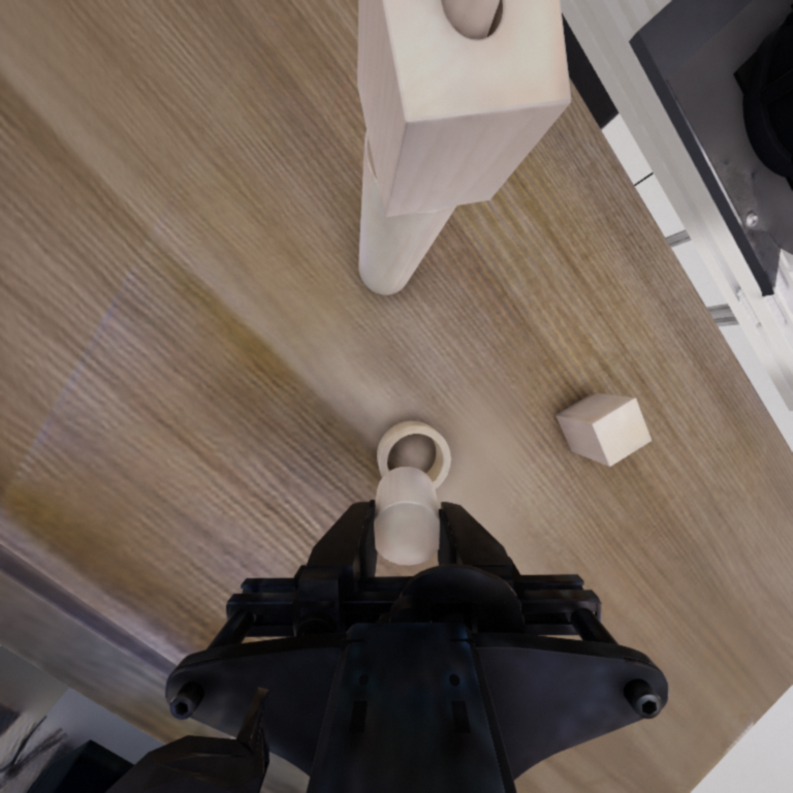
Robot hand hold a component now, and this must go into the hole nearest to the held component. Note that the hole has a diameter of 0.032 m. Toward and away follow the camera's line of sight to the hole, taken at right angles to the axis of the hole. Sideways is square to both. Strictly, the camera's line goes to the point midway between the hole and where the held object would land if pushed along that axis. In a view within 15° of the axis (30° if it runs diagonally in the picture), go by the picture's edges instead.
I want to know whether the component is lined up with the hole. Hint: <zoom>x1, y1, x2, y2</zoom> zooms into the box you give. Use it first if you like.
<zoom>320, 410, 490, 580</zoom>
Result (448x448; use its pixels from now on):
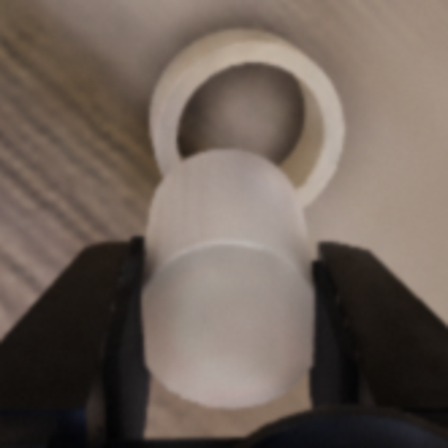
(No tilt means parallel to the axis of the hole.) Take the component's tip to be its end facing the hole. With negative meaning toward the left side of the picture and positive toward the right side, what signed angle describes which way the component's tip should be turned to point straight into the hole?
-11°
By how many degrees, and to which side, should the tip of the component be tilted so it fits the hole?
11° to the left
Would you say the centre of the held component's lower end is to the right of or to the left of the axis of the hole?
left
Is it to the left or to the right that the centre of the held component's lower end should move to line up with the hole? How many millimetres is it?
right, 12.3 mm
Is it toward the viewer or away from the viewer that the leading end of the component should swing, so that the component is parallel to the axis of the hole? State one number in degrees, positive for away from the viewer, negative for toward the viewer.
0
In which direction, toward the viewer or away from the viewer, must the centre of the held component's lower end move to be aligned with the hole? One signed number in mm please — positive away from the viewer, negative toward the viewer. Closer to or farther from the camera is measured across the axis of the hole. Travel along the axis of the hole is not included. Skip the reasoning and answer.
-4.6
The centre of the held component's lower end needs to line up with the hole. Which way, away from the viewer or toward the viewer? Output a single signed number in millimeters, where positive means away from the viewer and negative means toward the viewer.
-4.6
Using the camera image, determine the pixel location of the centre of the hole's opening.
(251,137)
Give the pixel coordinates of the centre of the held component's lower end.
(226,219)
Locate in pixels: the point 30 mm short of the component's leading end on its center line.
(228,325)
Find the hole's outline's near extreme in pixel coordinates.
(218,71)
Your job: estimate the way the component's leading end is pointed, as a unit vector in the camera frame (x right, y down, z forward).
[0.02, -0.20, 0.98]
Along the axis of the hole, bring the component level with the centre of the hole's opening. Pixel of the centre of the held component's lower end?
(211,182)
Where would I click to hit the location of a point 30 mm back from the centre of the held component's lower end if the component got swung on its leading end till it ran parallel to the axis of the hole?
(262,307)
